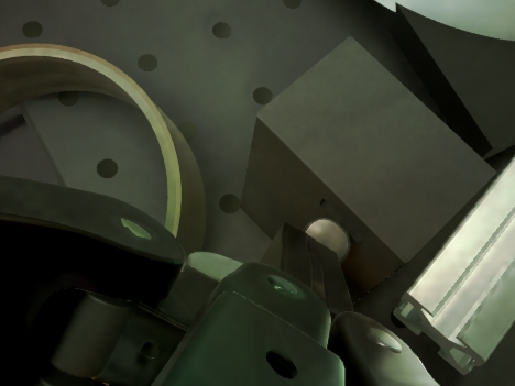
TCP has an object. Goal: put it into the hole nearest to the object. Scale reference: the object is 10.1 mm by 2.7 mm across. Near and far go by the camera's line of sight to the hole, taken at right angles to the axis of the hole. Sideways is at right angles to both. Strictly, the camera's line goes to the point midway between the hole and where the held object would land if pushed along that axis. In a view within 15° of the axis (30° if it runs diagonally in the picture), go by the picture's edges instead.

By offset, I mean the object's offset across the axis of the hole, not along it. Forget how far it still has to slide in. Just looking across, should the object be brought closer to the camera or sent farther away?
farther away

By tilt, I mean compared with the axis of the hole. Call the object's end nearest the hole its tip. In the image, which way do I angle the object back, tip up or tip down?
Tip down

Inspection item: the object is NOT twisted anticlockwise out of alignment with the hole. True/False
True
